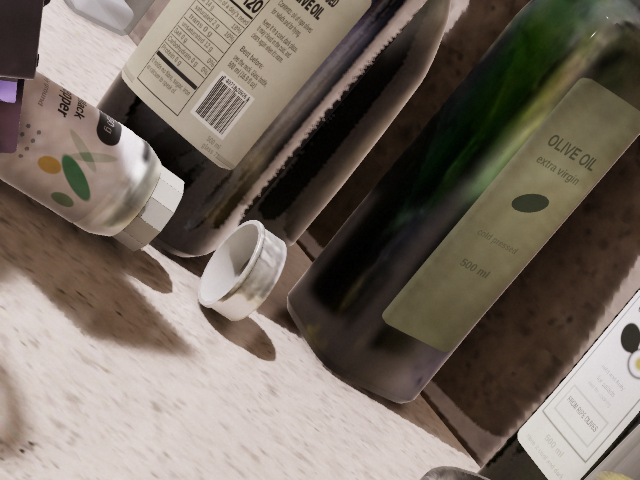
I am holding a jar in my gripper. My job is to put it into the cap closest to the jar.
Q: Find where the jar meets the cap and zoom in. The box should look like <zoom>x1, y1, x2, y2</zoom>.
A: <zoom>0, 20, 330, 350</zoom>
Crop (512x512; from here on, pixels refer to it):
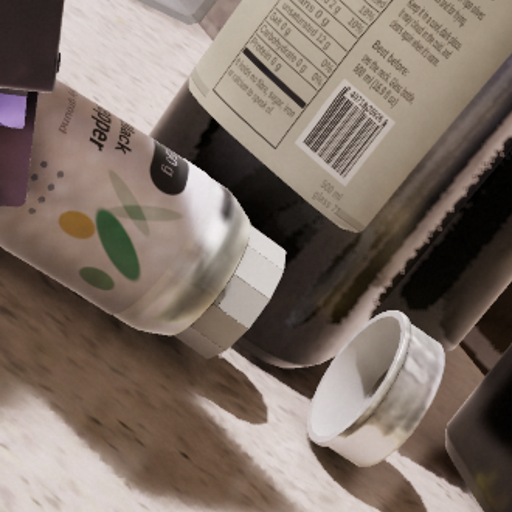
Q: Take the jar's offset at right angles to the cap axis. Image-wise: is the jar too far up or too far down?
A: Too far down
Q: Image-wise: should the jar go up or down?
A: Up
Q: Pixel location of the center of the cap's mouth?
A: [356, 376]
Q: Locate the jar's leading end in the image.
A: [242, 301]
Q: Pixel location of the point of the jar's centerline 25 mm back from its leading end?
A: [169, 249]
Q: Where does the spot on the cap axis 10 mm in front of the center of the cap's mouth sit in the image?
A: [328, 356]
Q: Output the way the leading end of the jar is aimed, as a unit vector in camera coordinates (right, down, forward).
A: [0.75, 0.55, 0.37]
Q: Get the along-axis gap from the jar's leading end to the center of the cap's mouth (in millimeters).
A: 38.5
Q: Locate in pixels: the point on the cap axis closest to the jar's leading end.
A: [247, 299]
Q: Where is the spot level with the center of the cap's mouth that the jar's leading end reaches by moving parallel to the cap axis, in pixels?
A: [351, 378]
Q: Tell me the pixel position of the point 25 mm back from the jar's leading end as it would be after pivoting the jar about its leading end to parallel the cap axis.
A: [169, 250]
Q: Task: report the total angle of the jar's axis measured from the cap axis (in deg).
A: 1
